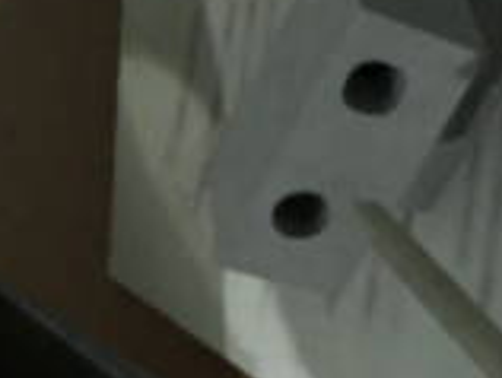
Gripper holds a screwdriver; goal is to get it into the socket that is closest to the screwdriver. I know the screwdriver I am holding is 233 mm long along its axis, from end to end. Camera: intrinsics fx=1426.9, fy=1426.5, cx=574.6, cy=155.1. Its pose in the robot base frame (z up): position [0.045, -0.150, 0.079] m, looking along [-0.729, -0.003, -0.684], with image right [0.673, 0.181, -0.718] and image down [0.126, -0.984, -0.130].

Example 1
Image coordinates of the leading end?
(355, 201)
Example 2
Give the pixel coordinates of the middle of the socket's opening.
(374, 88)
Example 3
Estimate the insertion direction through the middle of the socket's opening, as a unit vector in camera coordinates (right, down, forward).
[-0.26, -0.58, 0.77]
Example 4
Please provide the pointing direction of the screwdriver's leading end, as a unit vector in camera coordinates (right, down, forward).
[-0.50, -0.39, 0.77]
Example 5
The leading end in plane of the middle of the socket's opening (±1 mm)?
No
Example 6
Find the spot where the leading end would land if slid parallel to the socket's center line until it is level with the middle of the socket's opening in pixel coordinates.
(335, 116)
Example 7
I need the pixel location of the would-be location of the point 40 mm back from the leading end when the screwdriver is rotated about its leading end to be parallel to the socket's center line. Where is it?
(396, 374)
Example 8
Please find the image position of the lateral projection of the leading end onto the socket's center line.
(398, 172)
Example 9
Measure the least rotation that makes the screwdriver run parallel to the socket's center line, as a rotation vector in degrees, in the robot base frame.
[-1, -9, -15]
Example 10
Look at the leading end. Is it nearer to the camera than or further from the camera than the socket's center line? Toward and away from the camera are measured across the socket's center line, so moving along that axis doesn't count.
Further
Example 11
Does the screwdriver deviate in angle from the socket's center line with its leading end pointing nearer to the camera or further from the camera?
Further
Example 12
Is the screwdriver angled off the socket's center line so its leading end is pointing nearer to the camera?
No
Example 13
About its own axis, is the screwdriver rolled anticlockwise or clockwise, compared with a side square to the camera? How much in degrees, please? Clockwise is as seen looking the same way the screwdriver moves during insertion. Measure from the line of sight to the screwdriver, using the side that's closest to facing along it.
Can't tell exactly from this view: somewhere between 45.0° clockwise and 15.0° clockwise. I'd look again from closer, or from another side.
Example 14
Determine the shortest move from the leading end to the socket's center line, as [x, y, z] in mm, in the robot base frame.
[5.0, 6.0, -3.7]
